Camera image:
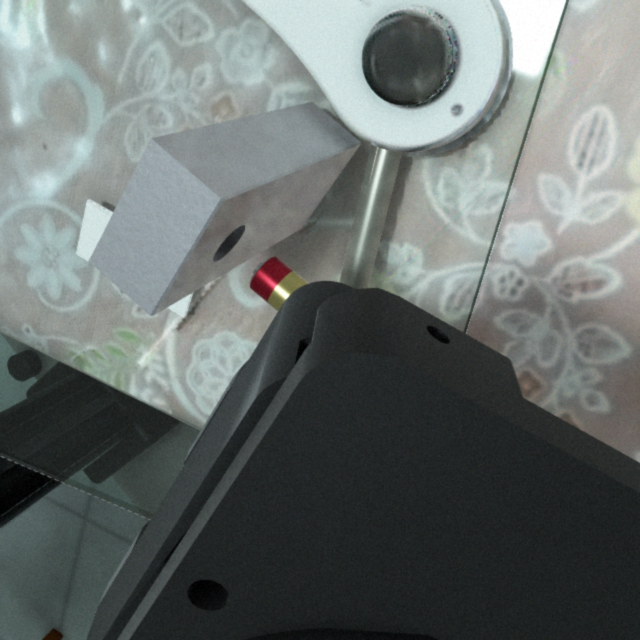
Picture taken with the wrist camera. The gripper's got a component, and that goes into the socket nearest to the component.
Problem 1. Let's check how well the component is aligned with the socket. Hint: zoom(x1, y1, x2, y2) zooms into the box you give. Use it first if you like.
zoom(180, 210, 300, 330)
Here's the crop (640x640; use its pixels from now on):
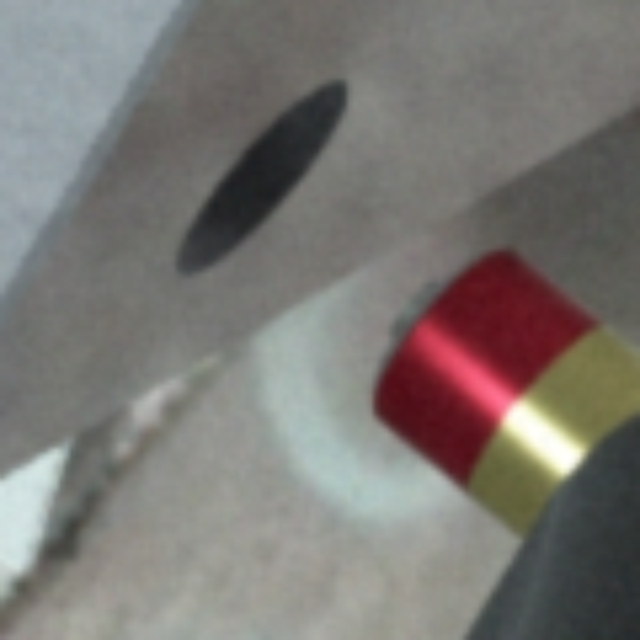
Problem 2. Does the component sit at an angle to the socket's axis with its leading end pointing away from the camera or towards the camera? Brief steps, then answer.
If it were straight, the component would be seen about 79° from end-on
It's seen about 76° from end-on
Its rear end leans 79 - 76 = 3° towards the camera, so its leading end points away from the camera
Answer: Away
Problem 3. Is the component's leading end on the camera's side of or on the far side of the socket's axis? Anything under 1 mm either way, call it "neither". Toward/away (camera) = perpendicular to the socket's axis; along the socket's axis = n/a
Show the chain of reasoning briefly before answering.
Leading end at [414, 308], socket at [263, 179]
Gap along the axis ≈ 8.2 mm
Pushed straight in, it lands at [284, 195]
Its miss has a component of 26.5 px away from the camera
Scale that way ≈ 5.1 px/mm
Offset = 26.5 / 5.1 = 5.2 mm
Answer: Far side
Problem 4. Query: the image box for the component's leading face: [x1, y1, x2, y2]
[347, 229, 481, 387]
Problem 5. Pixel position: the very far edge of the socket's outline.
[285, 198]
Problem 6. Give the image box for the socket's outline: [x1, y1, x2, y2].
[176, 81, 348, 276]
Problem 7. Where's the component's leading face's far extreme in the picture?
[433, 324]
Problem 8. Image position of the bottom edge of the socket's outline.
[179, 275]
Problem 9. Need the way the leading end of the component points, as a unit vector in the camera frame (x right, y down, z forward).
[-0.76, -0.63, 0.14]
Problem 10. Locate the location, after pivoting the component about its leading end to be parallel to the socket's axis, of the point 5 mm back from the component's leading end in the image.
[494, 377]
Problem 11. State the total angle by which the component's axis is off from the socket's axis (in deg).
4
